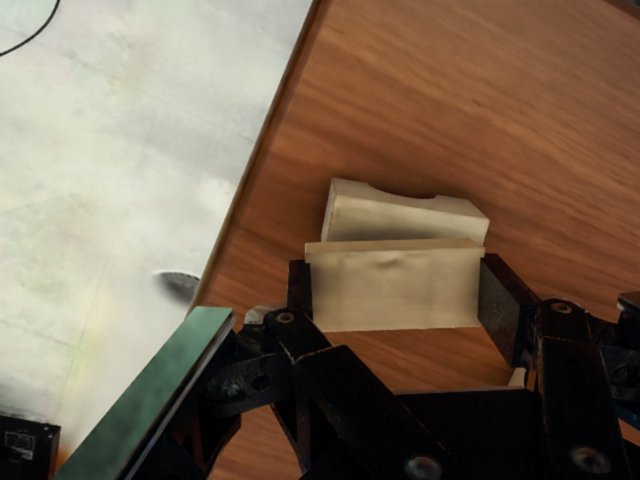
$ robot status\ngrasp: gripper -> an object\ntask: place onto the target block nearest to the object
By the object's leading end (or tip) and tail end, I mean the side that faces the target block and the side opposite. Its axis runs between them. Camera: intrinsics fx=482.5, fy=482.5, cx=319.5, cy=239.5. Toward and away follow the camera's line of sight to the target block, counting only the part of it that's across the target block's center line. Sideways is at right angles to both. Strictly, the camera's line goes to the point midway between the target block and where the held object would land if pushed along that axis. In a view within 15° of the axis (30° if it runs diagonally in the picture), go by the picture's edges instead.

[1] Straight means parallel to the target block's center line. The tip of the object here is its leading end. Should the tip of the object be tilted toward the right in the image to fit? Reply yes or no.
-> yes
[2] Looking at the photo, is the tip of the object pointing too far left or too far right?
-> It's pointing too far left.
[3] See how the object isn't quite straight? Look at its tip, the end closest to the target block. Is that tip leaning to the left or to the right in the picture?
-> Left
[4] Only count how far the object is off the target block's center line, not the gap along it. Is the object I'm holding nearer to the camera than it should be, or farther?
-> It's farther than it should be.
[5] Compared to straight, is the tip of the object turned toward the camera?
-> No
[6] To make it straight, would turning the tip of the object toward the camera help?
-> Yes
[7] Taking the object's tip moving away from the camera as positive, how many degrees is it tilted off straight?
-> 8°
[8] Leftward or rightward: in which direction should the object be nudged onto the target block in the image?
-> Rightward
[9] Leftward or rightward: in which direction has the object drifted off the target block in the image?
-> Leftward
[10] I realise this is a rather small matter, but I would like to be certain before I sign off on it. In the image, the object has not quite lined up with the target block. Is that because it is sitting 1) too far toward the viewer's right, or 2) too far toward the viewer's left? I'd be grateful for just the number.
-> 2
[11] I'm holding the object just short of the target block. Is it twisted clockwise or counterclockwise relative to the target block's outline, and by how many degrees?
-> Counterclockwise, 11 degrees.
